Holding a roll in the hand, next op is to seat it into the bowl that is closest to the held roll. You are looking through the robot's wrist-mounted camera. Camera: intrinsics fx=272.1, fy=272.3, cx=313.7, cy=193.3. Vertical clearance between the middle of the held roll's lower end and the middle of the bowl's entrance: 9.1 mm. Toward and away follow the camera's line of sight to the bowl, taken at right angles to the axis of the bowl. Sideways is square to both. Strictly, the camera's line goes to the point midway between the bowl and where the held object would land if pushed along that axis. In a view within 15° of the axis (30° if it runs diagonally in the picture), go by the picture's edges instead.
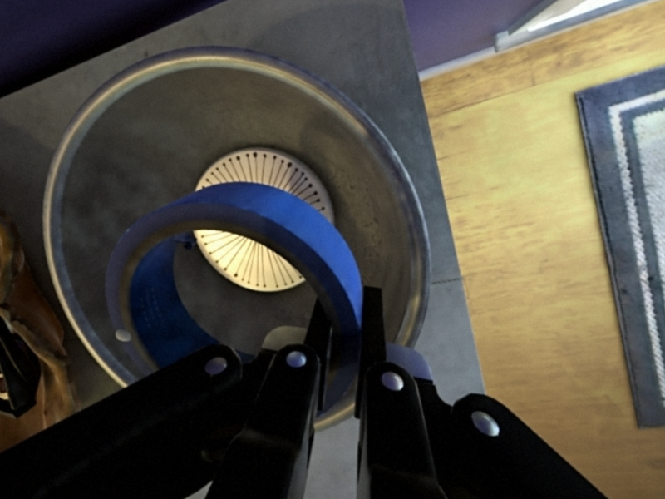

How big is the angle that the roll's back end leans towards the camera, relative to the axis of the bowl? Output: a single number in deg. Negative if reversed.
-5
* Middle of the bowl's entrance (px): [212, 269]
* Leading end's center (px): [252, 286]
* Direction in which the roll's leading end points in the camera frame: [0.18, -0.28, 0.94]
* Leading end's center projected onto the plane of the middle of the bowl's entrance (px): [260, 277]
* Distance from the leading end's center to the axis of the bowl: 24 mm
